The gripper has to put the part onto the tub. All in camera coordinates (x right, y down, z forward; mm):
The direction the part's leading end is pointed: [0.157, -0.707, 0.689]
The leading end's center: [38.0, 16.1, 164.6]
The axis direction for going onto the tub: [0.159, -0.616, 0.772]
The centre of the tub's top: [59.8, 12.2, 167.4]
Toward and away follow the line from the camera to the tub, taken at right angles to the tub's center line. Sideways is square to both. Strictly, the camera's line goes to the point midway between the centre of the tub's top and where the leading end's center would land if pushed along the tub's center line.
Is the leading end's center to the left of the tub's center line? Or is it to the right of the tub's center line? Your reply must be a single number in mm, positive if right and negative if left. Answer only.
-20

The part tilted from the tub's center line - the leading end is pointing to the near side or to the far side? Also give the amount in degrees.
near side, 7 degrees

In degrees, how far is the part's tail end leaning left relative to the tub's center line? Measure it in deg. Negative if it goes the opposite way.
2
